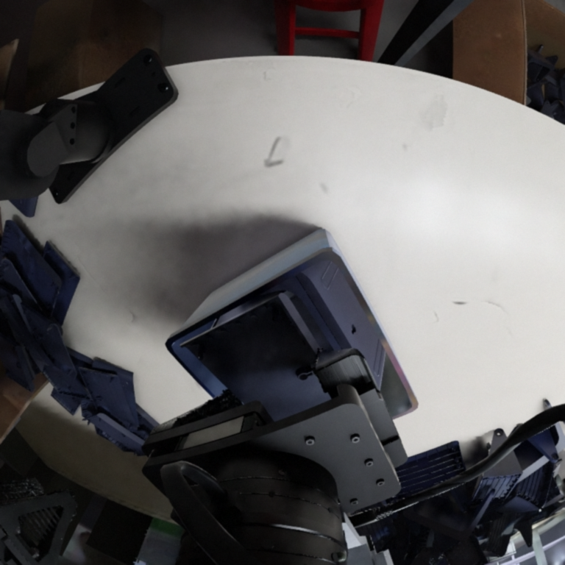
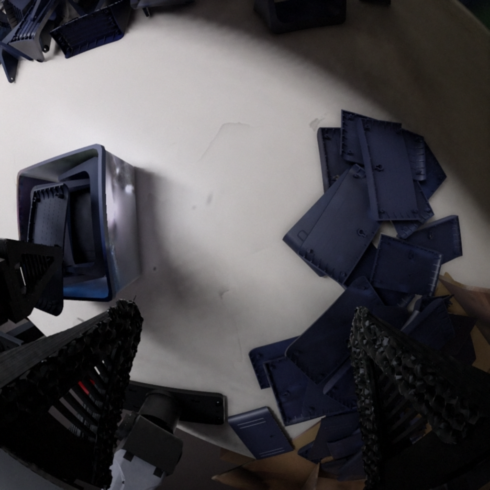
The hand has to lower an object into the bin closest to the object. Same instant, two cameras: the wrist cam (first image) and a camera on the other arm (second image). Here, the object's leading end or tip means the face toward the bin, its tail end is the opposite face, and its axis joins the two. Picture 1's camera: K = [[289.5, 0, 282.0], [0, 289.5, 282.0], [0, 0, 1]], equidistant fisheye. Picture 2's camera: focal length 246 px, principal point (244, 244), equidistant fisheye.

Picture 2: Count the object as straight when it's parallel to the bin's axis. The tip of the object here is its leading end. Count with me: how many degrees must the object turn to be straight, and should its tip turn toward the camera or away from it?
9 degrees, away from the camera.

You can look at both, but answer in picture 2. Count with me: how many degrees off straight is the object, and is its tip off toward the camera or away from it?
9 degrees, toward the camera.

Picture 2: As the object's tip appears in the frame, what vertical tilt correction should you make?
Tip tilted up

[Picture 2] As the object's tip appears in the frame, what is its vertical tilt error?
Tip tilted down

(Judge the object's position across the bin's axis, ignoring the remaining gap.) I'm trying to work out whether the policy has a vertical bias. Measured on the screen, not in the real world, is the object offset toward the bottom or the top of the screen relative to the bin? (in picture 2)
Bottom
